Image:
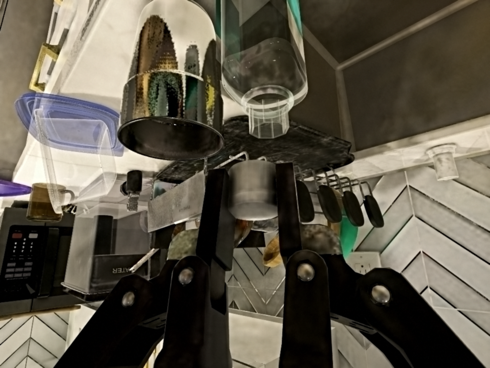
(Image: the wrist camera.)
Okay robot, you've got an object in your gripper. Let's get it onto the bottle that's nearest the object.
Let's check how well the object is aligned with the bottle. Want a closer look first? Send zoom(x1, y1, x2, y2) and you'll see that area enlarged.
zoom(190, 70, 340, 220)
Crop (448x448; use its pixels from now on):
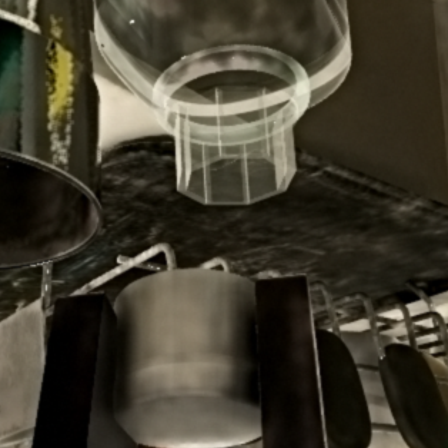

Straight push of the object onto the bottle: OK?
Not yet. Swing the object's rear end 11 degrees away from the camera, pivoting on its leading end. Move the object 8 mm right and 4 mm towards the camera. Then push it straight on.

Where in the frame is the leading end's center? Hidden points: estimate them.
(190, 306)

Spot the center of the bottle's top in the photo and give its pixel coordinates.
(235, 181)

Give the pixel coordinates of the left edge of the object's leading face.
(114, 310)

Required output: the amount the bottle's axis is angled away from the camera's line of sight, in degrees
64 degrees

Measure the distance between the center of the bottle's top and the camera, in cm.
11.7 cm

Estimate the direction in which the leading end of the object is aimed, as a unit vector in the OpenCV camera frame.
[0.00, -0.90, 0.43]

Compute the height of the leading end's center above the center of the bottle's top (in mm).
18 mm

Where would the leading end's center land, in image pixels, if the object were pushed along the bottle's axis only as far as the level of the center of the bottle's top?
(186, 196)

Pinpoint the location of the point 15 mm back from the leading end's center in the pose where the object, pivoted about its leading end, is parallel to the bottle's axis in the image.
(195, 405)
